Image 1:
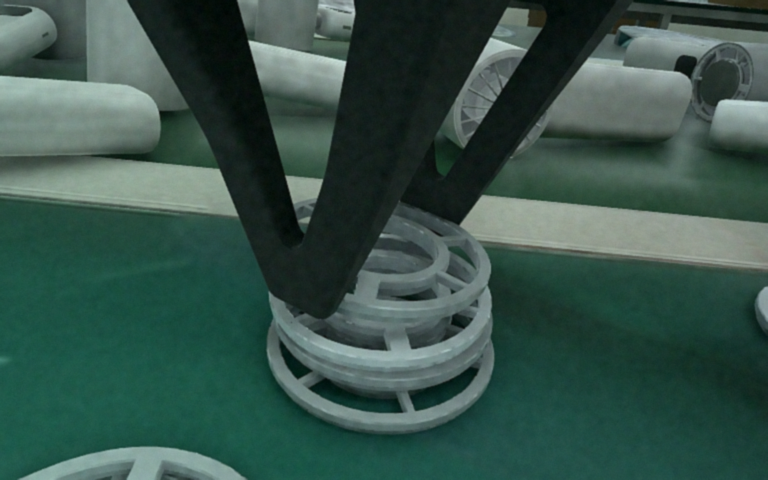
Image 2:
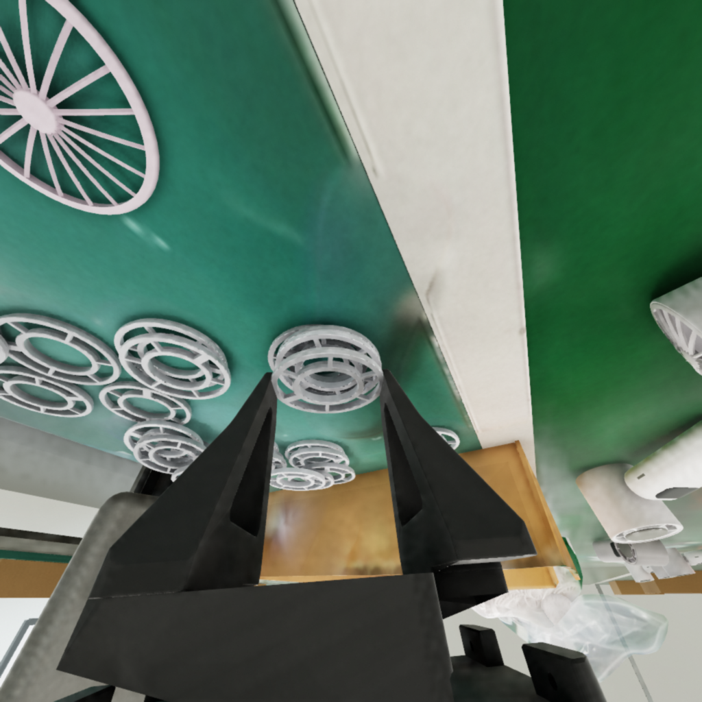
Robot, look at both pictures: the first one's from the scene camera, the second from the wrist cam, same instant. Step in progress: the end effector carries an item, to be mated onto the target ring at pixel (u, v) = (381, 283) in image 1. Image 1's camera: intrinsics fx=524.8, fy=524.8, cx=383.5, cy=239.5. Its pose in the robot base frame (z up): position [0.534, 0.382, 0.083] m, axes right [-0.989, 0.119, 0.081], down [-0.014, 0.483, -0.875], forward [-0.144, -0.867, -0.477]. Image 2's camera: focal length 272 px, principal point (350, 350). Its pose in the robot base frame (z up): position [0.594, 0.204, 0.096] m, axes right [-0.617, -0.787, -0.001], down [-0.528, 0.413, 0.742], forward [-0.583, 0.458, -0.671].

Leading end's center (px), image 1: (376, 258)
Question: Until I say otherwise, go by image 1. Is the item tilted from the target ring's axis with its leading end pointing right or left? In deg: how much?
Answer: Left, 5°
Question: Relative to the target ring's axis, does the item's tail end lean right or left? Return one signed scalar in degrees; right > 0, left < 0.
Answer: 5
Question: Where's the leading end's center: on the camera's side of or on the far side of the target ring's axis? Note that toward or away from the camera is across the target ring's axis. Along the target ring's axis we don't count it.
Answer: Far side
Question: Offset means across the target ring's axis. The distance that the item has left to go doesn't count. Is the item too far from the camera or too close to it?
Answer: Too far from the camera, by 1.5 mm.
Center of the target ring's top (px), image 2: (328, 373)
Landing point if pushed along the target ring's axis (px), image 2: (329, 370)
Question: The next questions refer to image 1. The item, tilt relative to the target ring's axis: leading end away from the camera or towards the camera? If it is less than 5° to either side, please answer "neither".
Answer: neither
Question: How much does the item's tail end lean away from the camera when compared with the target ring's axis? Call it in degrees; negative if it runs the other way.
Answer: 1
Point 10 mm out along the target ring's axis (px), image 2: (327, 390)
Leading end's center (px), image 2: (328, 380)
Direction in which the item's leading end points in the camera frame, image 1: [-0.16, 0.87, 0.46]
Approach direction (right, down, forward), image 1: [-0.08, 0.88, 0.48]
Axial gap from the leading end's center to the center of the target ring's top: 6.0 mm
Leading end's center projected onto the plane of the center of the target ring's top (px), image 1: (374, 279)
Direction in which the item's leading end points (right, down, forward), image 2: [-0.05, -0.78, 0.62]
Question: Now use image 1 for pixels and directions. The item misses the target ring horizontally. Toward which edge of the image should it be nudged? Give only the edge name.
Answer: right
